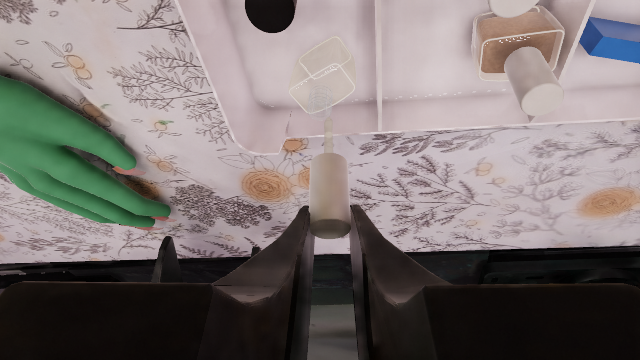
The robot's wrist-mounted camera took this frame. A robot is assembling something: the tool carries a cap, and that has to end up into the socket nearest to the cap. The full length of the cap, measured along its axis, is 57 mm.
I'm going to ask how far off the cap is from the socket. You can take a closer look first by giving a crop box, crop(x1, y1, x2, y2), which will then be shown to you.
crop(270, 100, 370, 200)
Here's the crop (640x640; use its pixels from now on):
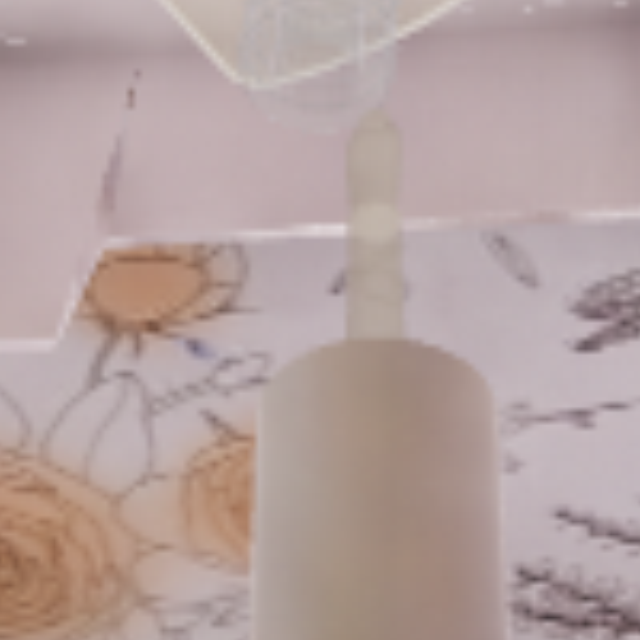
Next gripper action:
Tilt the cap's tail end 4° to the left and 3° toward the viewer, pivoting on its leading end. Move the cap 4 mm to the left. Then guide it straight in.
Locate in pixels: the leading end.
(373, 119)
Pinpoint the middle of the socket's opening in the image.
(315, 78)
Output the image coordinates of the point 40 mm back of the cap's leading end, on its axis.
(379, 580)
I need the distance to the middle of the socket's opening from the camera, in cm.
17.3 cm
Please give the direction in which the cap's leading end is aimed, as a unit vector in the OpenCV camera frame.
[0.00, -0.80, 0.60]
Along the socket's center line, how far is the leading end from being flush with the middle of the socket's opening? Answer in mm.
5 mm
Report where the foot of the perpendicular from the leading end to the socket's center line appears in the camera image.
(310, 120)
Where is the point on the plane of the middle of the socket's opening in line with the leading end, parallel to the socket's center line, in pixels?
(376, 77)
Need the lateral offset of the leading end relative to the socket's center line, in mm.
4 mm
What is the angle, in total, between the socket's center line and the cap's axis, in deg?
5°
